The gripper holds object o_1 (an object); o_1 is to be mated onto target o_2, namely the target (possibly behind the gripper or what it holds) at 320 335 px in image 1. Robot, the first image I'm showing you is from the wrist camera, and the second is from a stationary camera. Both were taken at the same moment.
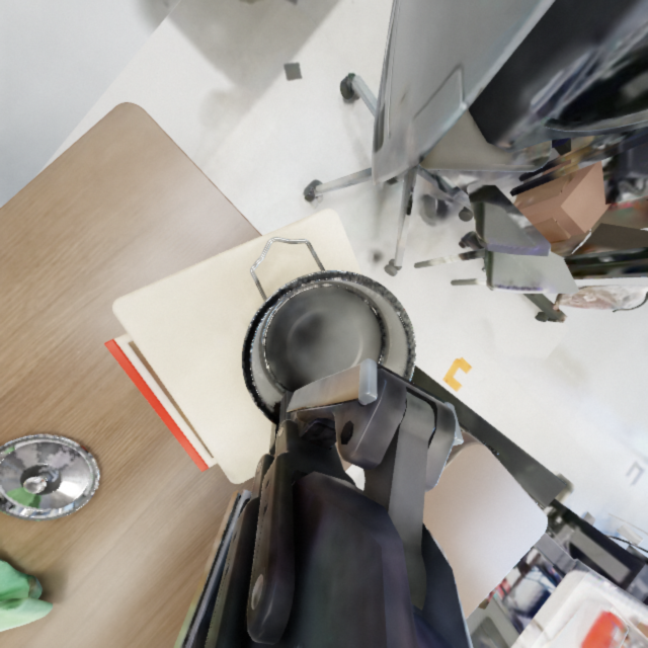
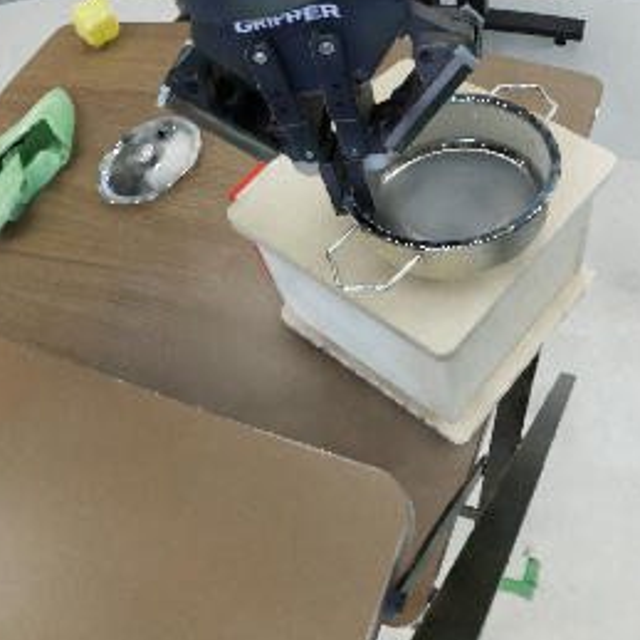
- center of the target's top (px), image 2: (466, 201)
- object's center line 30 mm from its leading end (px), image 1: (333, 360)
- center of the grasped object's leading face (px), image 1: (325, 345)
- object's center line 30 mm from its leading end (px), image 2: (449, 163)
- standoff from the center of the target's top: 3.1 mm
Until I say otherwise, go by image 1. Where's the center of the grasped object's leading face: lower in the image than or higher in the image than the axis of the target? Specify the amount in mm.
lower, 7.1 mm
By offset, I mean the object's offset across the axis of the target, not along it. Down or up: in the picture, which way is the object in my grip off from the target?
down
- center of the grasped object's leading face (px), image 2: (455, 207)
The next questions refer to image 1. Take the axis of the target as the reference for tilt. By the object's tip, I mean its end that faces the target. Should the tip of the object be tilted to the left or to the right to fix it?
The tip should be tilted to the left.
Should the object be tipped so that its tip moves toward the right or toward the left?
Its tip should move toward the left.
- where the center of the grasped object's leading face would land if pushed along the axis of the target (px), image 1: (324, 344)
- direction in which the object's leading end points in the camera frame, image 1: [-0.15, -0.18, 0.97]
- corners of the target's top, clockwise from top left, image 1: (201, 261), (334, 202), (411, 391), (307, 450)
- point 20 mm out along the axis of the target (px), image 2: (465, 174)
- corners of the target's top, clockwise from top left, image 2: (294, 261), (483, 86), (623, 156), (445, 361)
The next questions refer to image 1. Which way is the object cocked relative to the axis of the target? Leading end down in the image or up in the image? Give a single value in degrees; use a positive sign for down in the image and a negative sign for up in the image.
-2
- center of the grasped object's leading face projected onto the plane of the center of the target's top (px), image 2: (456, 211)
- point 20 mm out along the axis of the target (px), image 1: (326, 341)
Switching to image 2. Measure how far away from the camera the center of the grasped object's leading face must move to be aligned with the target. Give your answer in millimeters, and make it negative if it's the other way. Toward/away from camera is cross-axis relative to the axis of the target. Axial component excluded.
5.7
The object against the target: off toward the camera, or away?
toward the camera
